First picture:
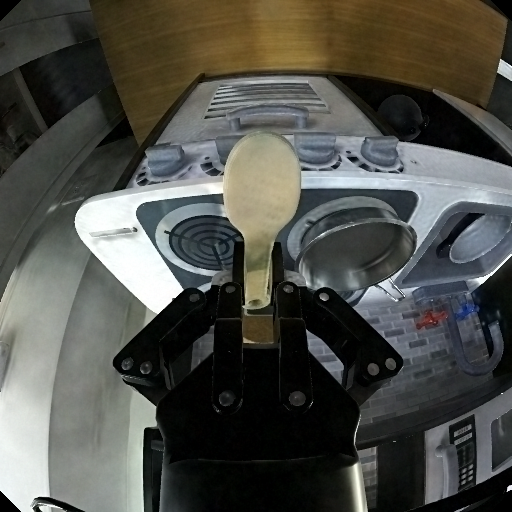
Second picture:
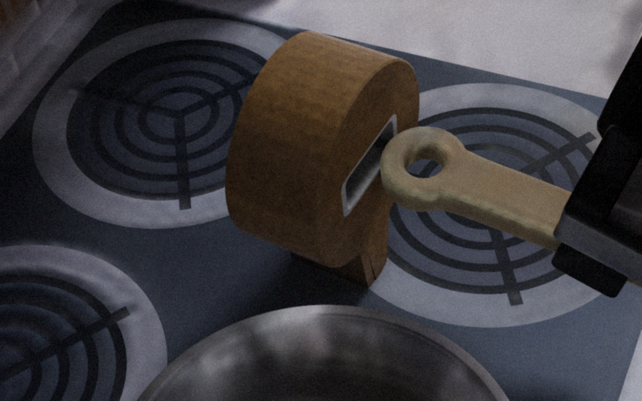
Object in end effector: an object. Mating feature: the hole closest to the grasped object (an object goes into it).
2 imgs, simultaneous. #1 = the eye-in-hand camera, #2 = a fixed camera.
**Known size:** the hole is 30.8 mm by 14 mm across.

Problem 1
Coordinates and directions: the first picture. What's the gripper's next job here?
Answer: Swing the object's back end 4° toward the camera, pivoting on its leading end. Twist it 7° clockwise, as seen from its back end. Move the object 8.7 mm right and 1.3 mm toward the camera. Then slide it straight in.
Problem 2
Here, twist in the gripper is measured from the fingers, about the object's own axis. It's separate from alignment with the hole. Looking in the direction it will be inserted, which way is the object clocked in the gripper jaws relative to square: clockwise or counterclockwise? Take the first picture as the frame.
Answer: Counterclockwise
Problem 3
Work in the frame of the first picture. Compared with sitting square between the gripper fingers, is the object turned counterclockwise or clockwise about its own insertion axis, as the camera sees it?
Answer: Counterclockwise
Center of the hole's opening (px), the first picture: (263, 307)
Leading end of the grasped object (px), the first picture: (254, 305)
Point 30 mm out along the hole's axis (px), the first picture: (265, 293)
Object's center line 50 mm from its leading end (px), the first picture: (256, 275)
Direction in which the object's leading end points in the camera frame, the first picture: [-0.04, 0.62, 0.78]
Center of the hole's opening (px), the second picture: (370, 165)
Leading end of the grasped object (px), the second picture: (385, 153)
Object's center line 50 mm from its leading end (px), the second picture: (530, 212)
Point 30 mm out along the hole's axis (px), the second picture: (457, 196)
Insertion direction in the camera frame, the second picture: [-0.86, -0.33, 0.39]
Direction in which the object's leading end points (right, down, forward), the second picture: [-0.86, -0.37, 0.34]
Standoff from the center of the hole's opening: 0.8 mm
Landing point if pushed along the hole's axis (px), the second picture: (383, 152)
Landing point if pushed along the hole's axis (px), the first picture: (254, 305)
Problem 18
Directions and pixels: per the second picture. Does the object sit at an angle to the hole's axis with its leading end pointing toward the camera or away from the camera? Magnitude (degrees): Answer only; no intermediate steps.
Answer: Toward, 3°
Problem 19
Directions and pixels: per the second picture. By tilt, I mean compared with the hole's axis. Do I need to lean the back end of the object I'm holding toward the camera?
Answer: Yes.
